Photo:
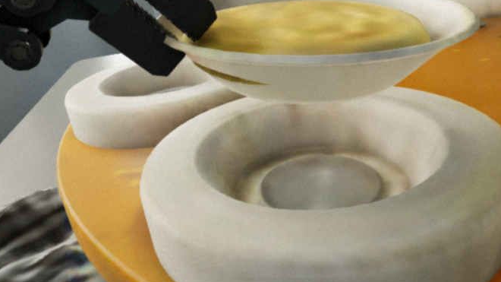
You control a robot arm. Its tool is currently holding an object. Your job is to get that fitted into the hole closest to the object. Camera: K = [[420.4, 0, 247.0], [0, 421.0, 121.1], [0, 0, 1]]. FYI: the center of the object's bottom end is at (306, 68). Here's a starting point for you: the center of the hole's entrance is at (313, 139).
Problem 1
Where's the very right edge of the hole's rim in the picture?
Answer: (438, 131)

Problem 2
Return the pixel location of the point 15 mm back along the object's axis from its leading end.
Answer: (307, 9)

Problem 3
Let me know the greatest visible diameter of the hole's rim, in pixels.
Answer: 249 px

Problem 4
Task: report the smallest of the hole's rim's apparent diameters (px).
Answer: 112 px

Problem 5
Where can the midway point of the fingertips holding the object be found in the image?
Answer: (205, 56)

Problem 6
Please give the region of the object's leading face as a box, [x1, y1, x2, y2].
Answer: [212, 41, 406, 107]

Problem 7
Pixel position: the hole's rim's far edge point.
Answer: (310, 97)

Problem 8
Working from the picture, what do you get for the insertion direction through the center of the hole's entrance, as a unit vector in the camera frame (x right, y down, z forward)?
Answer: [0.12, 0.91, 0.39]

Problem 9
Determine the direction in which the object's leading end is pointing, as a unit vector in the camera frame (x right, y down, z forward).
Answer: [0.05, 0.90, 0.44]

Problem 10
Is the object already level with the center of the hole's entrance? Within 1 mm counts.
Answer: no

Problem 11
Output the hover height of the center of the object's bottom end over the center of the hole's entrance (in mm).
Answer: 23.9 mm

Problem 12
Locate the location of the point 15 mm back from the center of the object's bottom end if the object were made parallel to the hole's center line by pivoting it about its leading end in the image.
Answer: (302, 9)

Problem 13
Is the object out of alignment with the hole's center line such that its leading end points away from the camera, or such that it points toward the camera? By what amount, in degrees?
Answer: away, 3 degrees

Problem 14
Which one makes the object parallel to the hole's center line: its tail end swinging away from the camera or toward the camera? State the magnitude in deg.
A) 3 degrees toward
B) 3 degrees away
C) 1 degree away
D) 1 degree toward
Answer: B

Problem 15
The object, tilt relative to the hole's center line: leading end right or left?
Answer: left

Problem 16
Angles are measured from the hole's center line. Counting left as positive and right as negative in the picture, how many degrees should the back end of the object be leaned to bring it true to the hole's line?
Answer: 5°

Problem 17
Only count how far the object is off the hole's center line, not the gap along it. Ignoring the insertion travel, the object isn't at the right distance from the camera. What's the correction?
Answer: Move it farther from the camera.

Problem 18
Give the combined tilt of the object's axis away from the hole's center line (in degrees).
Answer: 5 degrees
